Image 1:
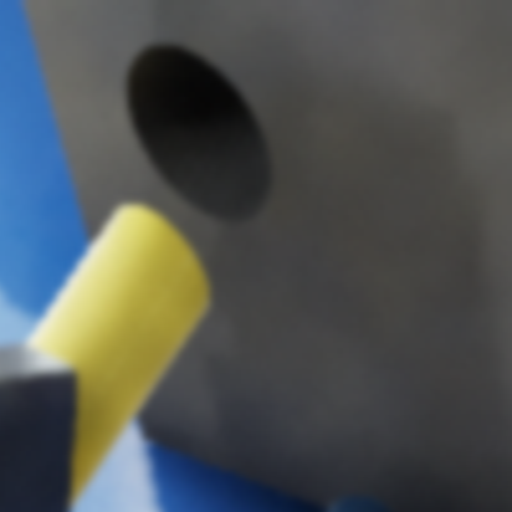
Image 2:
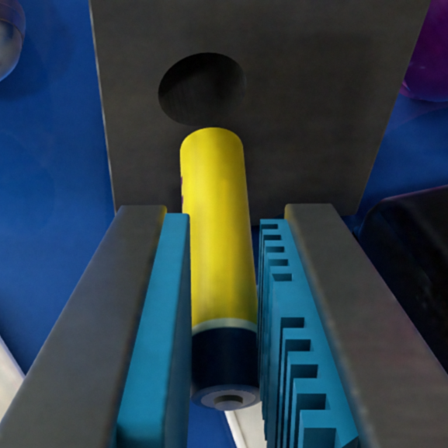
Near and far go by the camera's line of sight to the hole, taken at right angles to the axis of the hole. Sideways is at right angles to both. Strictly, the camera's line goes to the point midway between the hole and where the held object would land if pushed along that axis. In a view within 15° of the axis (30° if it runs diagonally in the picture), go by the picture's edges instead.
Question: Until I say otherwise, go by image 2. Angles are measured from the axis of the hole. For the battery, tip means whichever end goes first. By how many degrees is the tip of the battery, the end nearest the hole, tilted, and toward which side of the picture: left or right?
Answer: 7° to the right
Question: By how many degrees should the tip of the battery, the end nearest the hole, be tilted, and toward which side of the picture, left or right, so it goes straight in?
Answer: 7° to the left
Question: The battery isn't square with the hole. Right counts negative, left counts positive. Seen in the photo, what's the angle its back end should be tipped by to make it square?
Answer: -7°
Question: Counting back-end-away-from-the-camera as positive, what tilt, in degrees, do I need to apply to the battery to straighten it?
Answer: -3 degrees
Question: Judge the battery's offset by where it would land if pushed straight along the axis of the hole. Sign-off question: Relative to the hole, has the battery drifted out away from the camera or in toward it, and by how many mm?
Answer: Out away from the camera, 4.0 mm
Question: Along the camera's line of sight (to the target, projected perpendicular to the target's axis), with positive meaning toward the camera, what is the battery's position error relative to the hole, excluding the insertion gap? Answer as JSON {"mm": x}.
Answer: {"mm": -4.0}
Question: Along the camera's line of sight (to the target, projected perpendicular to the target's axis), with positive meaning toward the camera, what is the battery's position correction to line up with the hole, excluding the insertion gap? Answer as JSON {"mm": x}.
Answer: {"mm": 4.0}
